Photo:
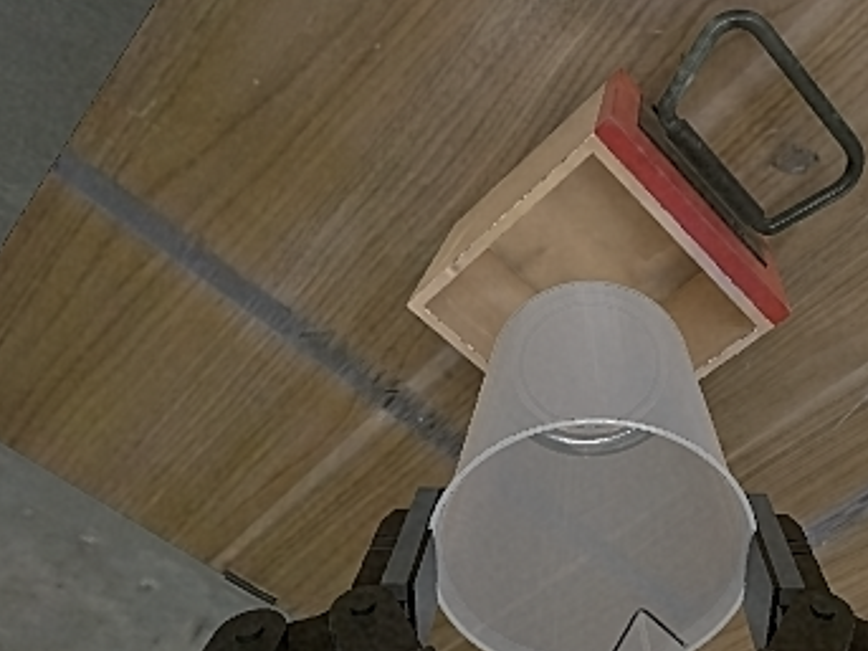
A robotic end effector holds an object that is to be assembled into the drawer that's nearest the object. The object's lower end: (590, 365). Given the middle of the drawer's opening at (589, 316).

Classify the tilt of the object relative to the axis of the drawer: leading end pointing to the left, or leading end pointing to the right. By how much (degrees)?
left, 4 degrees
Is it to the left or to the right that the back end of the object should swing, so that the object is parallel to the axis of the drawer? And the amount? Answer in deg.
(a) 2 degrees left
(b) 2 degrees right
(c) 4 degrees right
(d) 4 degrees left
d
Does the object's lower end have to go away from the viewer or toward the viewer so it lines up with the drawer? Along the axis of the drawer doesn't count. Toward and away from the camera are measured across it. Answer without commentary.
away
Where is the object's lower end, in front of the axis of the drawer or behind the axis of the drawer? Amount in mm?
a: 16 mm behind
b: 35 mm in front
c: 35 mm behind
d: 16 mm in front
d
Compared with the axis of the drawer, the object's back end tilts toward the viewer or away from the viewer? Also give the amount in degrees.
toward, 7 degrees
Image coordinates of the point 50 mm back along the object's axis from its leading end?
(591, 446)
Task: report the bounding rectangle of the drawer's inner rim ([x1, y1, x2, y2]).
[421, 151, 759, 448]
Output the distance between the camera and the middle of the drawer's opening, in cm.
31.4 cm
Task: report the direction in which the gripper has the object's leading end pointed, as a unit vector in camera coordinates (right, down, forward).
[-0.05, -0.40, 0.91]
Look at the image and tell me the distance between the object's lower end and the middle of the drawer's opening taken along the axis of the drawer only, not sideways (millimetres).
60 mm
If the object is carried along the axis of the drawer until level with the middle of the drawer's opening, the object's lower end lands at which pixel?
(601, 285)
